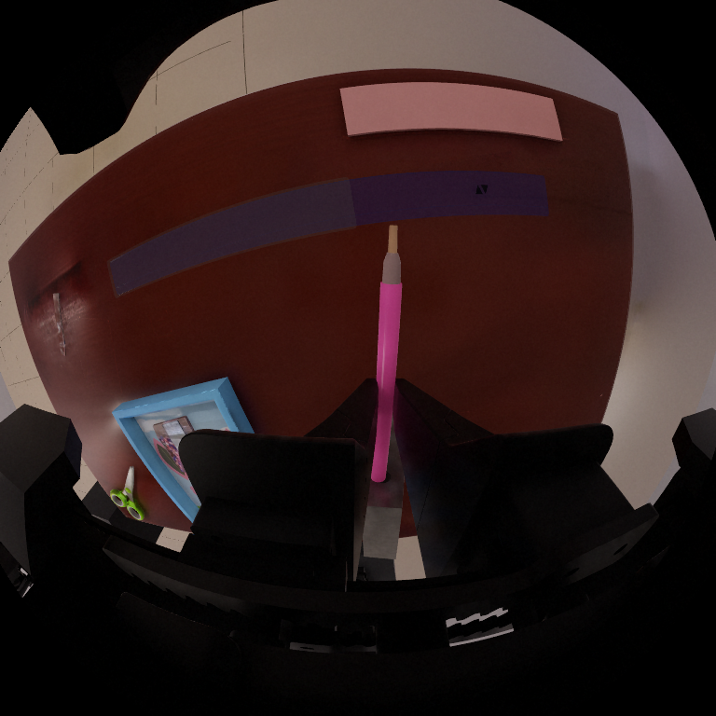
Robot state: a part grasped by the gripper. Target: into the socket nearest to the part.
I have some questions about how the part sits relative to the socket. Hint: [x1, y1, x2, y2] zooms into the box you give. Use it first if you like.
[330, 400, 430, 500]
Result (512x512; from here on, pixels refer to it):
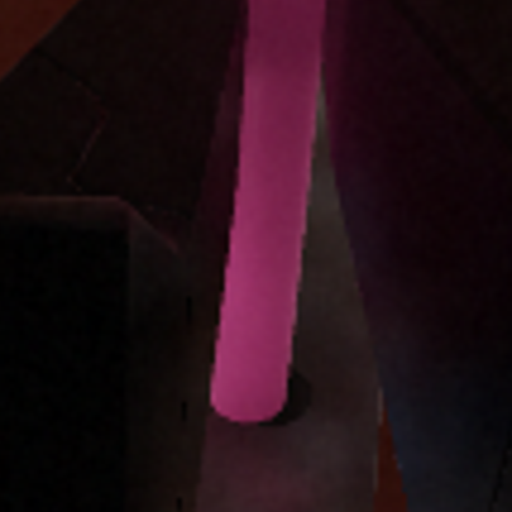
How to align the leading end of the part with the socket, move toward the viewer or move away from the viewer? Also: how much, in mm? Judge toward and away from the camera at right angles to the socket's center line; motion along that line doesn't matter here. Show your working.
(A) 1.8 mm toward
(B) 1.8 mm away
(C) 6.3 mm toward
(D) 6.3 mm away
Leading end at [247, 394], socket at [268, 395]
Gap along the axis ≈ 2.1 mm
Pushed straight in, it lands at [247, 409]
Its miss has a component of 13.9 px toward the viewer
Scale that way ≈ 7.63 px/mm
Offset = 13.9 / 7.63 = 1.8 mm
Answer: B
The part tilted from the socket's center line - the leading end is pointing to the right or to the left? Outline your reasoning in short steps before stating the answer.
Leading end at [247, 394]
30 mm back along its center line: [268, 146]
If it were straight, that would be at [247, 143]
The difference has a component of 20.7 px to the right
At about 12.38 px/mm, that's 20.7 / 12.38 = 1.7 mm
Its rear end leans asin(1.7 / 30) = 3° that way, so its leading end points to the left
Answer: left
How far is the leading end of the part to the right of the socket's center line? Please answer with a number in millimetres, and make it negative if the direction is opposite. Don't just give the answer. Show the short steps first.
Leading end at [247, 394], socket at [268, 395]
Gap along the axis ≈ 2.1 mm
Pushed straight in, it lands at [247, 409]
Its miss has a component of 21.7 px to the left
Scale that way ≈ 10.62 px/mm
Offset = 21.7 / 10.62 = 2.0 mm
Answer: -2.0
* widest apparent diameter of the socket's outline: 88 px
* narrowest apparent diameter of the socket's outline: 63 px
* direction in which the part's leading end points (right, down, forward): [-0.02, 0.91, 0.41]
